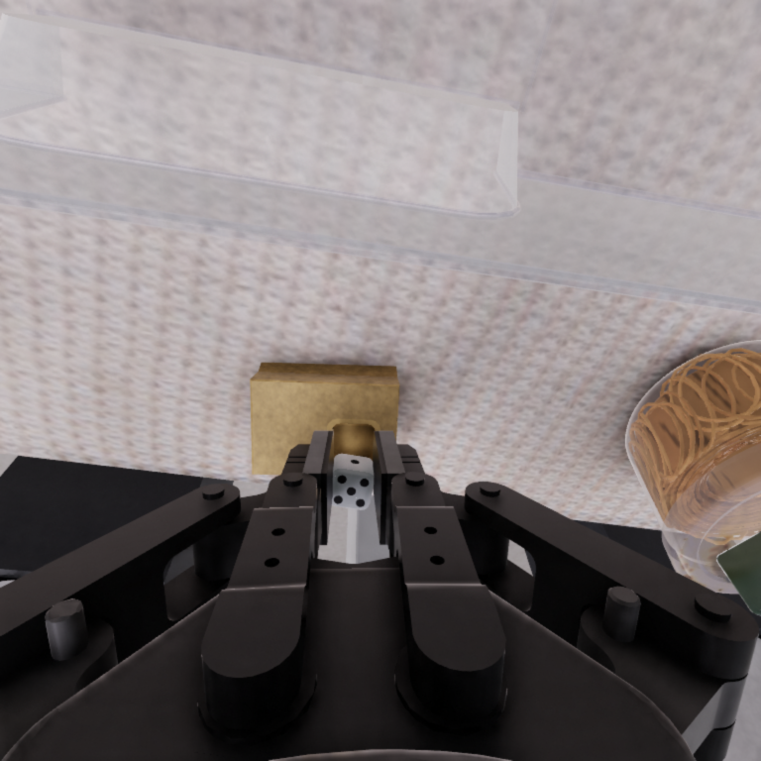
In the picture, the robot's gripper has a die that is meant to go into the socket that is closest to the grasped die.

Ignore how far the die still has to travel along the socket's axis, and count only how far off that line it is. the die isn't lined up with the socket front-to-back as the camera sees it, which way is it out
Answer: back, away from the camera
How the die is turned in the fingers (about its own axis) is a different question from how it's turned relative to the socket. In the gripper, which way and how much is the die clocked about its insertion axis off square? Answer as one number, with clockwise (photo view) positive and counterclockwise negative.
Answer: 10°
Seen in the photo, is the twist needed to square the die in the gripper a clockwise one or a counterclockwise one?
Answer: It's a counterclockwise twist.
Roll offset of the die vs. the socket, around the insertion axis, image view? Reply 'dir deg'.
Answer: cw 8
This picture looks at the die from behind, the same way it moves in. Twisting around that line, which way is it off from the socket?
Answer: Clockwise.
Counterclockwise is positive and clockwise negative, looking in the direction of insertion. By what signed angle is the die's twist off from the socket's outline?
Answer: -8°
